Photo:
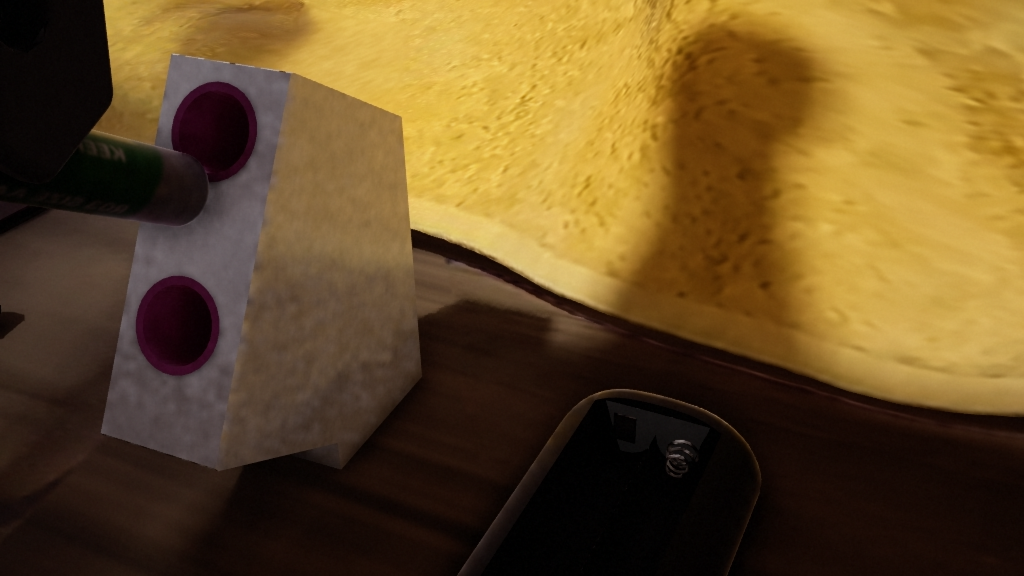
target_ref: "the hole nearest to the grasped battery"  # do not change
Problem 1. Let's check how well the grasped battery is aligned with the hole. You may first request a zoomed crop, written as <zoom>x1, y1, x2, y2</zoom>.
<zoom>50, 70, 410, 430</zoom>
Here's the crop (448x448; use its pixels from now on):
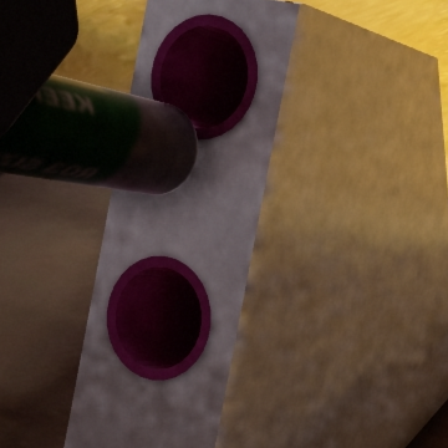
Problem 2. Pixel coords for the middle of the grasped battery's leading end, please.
(162, 149)
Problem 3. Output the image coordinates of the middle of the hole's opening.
(203, 76)
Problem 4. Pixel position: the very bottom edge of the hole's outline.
(193, 127)
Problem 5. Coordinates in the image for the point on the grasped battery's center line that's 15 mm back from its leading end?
(68, 130)
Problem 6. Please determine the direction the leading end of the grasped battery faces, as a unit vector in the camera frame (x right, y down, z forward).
[0.33, 0.04, 0.94]
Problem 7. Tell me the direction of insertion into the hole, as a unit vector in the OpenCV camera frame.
[0.33, 0.02, 0.94]
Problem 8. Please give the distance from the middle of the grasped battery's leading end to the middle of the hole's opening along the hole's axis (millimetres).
5.3
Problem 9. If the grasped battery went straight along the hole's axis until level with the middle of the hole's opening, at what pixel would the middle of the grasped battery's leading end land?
(190, 154)
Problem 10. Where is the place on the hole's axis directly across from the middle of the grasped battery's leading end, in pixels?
(175, 69)
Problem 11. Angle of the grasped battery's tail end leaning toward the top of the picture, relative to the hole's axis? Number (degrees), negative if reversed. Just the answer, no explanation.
1
